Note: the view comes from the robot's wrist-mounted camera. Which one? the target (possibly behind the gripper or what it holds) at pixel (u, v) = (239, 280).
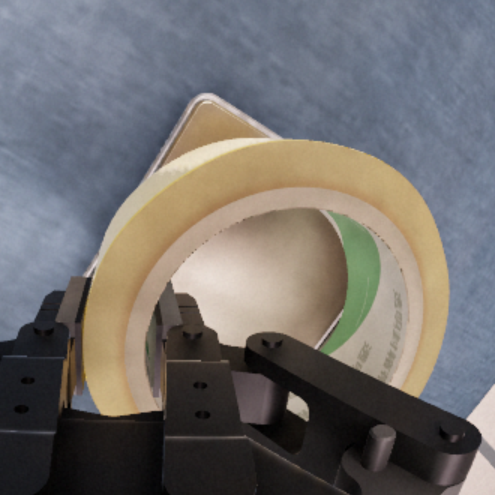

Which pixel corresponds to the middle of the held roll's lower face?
(247, 290)
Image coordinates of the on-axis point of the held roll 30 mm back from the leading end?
(269, 321)
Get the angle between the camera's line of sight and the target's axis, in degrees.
30°
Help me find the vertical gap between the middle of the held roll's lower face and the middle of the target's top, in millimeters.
9.3 mm
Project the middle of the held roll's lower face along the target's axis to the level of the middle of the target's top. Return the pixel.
(240, 279)
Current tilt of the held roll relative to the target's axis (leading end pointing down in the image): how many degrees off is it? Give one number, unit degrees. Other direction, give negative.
+8
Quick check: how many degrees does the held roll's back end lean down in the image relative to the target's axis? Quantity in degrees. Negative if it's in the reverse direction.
-8
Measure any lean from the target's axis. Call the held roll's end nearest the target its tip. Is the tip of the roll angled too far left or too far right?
Too far right
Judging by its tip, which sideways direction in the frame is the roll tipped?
Right
